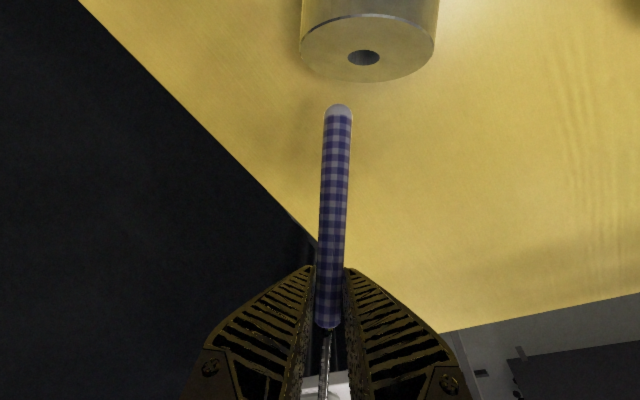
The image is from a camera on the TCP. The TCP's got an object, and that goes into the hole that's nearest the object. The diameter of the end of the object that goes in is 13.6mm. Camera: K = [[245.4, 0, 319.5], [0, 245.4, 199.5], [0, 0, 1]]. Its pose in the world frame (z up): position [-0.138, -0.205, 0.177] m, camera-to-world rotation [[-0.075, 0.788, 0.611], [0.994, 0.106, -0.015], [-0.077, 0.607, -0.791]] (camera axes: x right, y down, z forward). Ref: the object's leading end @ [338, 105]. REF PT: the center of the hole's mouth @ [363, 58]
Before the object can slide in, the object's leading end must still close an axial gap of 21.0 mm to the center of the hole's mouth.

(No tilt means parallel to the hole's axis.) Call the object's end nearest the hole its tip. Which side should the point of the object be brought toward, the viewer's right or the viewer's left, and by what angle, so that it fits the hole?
The viewer's right, 2°
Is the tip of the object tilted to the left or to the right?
The tip is tilted to the left.
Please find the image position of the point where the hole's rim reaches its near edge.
[364, 49]
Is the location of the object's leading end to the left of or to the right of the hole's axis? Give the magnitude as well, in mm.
left, 10 mm
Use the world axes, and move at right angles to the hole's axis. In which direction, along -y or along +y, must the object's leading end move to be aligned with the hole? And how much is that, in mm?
+y, 9 mm
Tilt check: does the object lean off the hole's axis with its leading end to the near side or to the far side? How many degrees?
far side, 14°
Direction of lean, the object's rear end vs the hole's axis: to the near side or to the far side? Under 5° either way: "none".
near side
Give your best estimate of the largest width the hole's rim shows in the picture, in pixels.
32 px
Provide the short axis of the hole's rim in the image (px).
16 px
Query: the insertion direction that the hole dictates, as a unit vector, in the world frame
[-0.84, -0.03, -0.54]
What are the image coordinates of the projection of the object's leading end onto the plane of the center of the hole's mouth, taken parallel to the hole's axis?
[342, 59]
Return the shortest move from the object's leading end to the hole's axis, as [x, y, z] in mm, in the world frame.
[-1.5, 9.4, 1.9]
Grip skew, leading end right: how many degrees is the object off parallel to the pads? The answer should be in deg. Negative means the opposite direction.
1
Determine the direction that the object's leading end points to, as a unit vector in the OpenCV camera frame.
[0.06, -0.99, 0.15]
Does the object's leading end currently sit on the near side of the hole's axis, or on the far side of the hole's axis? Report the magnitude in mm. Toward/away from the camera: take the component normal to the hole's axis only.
far side, 2 mm
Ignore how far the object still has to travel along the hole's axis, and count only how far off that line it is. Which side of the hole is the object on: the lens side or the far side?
the far side
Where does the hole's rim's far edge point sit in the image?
[362, 65]
